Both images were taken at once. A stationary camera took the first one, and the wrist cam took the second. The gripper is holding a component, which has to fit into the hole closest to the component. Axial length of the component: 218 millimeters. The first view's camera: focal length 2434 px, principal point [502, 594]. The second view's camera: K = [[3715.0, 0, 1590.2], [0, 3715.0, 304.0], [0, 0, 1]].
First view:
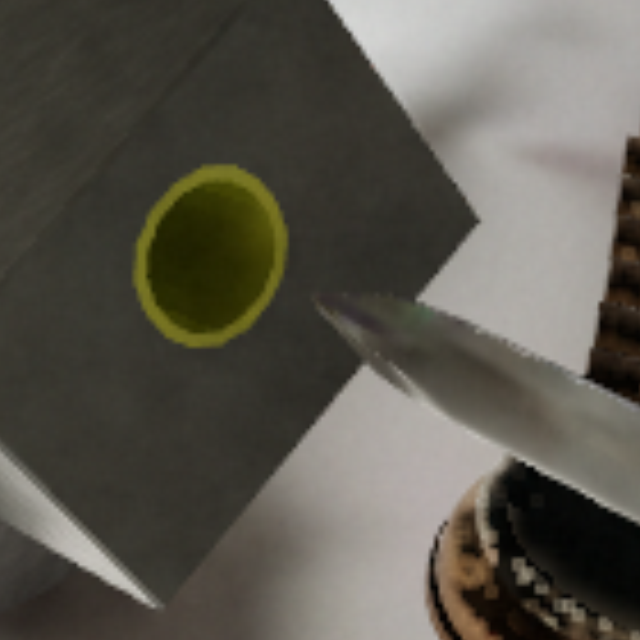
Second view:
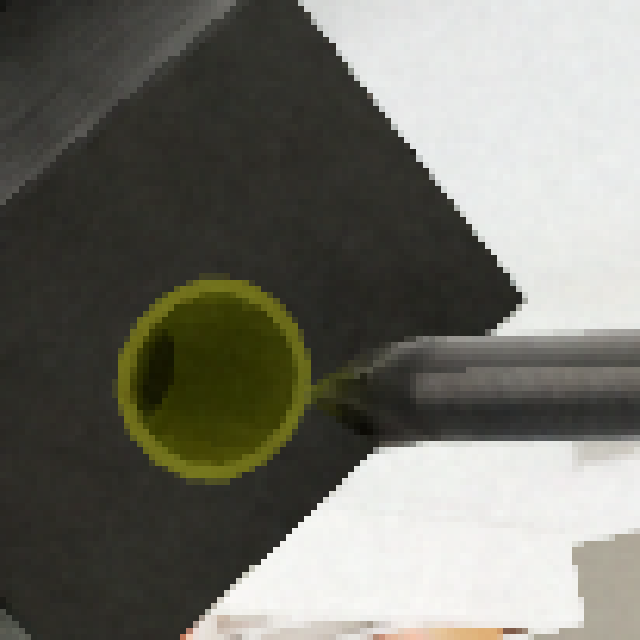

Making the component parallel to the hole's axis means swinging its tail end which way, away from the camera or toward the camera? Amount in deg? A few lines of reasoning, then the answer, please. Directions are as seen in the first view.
If it were straight, the component would be seen about 41° from end-on
It's seen about 44° from end-on
Its tail end leans 44 - 41 = 3° away from the camera, so its leading end points toward the camera
=> 3 degrees toward

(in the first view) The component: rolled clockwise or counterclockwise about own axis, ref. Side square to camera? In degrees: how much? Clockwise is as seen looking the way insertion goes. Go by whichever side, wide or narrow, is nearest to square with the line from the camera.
26 degrees clockwise

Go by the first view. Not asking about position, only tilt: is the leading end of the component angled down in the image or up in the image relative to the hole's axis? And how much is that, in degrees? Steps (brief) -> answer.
Leading end at [316, 297]
10 mm back along its center line: [426, 354]
If it were straight, that would be at [424, 339]
The difference has a component of 12.9 px down in the image
At about 17.76 px/mm, that's 12.9 / 17.76 = 0.7 mm
Its tail end leans asin(0.7 / 10) = 4° that way, so its leading end points up in the image
=> 4 degrees up

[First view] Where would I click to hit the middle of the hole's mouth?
[212, 257]

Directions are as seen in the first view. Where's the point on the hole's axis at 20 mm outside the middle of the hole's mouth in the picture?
[418, 338]

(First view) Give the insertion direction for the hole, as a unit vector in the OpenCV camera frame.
[-0.66, -0.32, 0.68]

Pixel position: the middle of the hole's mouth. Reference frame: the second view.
[215, 379]

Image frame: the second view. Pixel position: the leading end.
[310, 394]

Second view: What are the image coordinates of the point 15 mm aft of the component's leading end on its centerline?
[451, 390]

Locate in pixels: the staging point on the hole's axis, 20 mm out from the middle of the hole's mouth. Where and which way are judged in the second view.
[401, 407]

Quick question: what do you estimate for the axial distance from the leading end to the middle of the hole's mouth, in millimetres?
10.6

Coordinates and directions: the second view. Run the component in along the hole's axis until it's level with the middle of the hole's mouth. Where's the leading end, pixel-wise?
[215, 380]

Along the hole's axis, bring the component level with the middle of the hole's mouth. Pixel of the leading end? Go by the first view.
[212, 256]

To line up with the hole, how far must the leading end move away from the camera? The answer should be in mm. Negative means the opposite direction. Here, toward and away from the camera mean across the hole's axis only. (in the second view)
0.0
